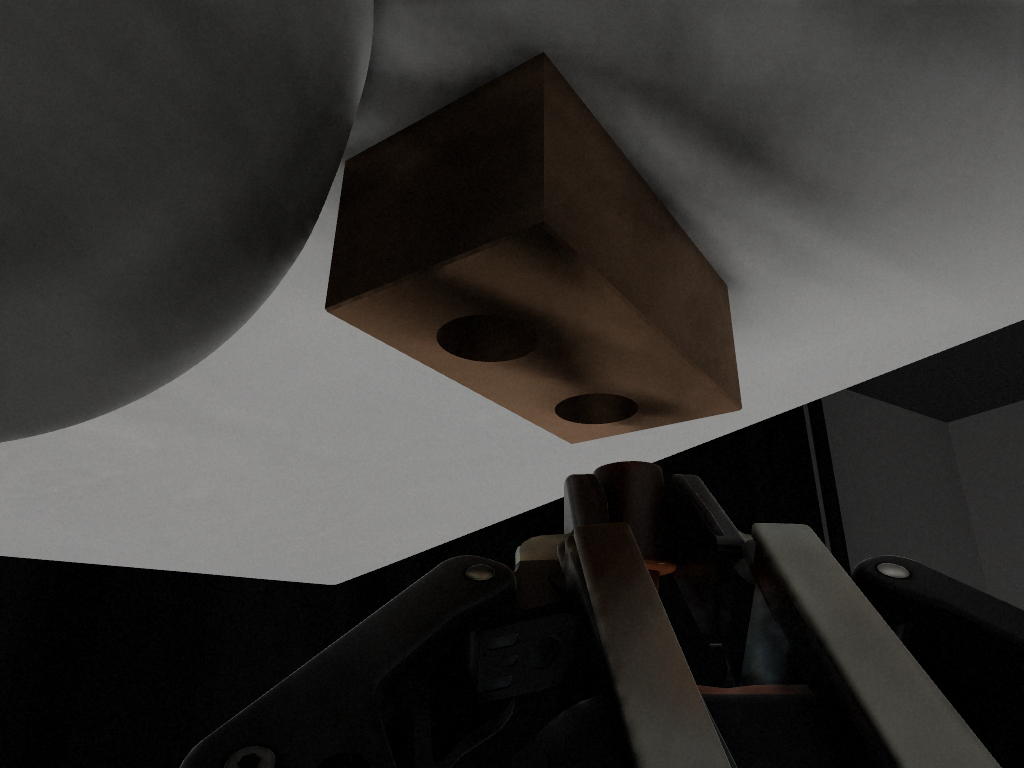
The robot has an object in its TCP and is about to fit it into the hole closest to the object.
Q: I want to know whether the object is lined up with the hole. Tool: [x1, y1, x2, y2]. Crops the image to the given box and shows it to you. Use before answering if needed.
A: [490, 360, 760, 630]
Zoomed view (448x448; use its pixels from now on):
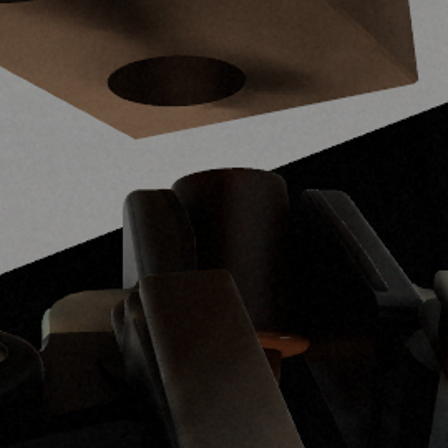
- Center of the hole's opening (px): (176, 82)
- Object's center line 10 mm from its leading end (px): (232, 251)
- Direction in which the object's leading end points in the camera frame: [-0.01, -0.91, 0.41]
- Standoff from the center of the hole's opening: 15.8 mm
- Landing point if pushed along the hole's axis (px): (222, 85)
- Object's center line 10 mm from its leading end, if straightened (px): (231, 251)
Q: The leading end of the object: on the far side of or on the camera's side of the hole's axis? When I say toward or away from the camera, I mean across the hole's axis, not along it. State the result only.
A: Far side
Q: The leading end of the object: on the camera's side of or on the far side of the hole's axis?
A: Far side
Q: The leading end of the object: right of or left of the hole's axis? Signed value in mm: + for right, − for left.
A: 7.0
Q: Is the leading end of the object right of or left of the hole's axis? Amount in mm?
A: Right, 7.0 mm
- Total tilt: 1.4°
